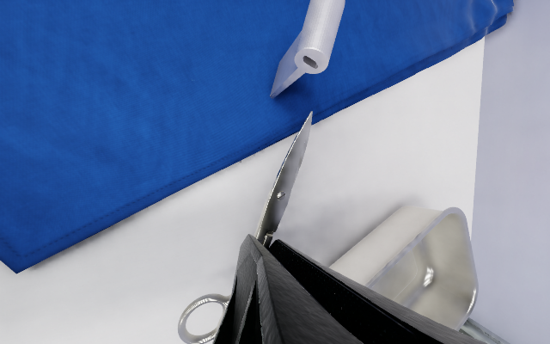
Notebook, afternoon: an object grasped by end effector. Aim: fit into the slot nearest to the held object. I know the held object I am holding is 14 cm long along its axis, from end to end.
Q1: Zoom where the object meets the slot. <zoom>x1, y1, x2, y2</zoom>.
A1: <zoom>240, 10, 420, 190</zoom>
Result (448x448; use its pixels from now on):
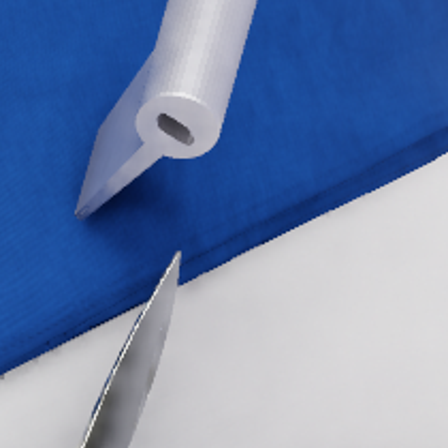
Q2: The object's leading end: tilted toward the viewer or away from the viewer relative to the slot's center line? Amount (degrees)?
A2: 4 degrees toward
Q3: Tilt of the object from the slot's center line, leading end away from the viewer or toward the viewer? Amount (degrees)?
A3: 4 degrees toward
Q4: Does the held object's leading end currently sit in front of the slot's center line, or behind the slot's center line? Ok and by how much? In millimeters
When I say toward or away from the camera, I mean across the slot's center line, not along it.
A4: 1.7 mm behind
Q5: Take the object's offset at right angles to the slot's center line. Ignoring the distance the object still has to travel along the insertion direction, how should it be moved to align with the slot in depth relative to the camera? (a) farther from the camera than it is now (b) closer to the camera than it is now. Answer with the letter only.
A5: b
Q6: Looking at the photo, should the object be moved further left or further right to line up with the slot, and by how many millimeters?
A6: Further left, 7.5 mm
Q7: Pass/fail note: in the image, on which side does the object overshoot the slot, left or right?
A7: Right
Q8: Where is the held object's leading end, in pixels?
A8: (179, 251)
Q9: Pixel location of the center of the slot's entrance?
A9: (176, 130)
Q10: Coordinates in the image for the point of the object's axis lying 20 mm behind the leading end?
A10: (144, 342)
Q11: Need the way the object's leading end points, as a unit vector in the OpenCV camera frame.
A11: [0.35, -0.93, -0.07]
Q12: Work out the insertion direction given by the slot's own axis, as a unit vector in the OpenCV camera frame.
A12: [0.27, -0.96, 0.01]
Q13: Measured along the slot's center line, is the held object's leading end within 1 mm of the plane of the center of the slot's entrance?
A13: No
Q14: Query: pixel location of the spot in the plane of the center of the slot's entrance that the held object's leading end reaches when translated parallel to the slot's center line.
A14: (209, 143)
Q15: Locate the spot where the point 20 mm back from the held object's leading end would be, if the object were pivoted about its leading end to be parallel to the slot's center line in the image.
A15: (153, 343)
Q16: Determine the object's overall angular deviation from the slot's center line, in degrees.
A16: 7
